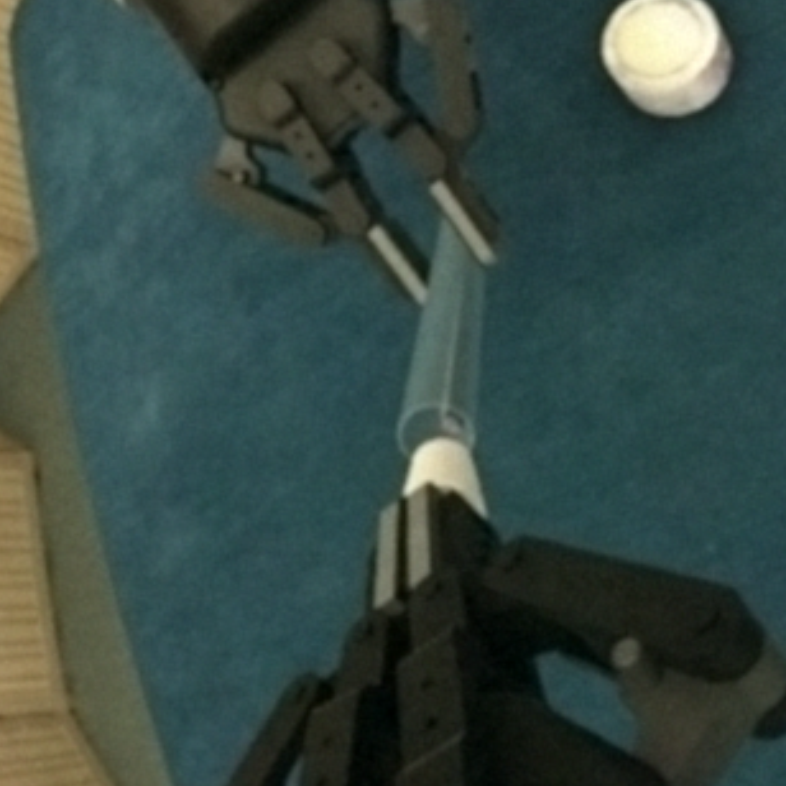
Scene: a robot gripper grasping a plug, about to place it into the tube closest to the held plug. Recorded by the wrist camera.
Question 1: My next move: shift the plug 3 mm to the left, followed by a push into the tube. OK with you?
Not yet. Swing the plug's back end 4 deg to the left, pivoting on its leading end. Then make that move, and slide it straight in.
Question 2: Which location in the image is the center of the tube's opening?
(435, 437)
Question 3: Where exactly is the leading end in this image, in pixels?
(442, 463)
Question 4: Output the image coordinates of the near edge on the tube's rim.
(439, 407)
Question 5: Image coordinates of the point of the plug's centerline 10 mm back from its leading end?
(442, 484)
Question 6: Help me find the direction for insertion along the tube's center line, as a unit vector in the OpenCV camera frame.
[0.08, -0.55, 0.83]
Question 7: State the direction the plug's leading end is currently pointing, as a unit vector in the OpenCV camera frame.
[0.01, -0.54, 0.84]
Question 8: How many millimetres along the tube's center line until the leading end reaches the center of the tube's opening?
13 mm
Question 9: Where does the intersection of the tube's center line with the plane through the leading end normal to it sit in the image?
(432, 461)
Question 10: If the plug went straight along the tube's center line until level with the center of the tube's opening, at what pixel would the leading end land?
(445, 438)
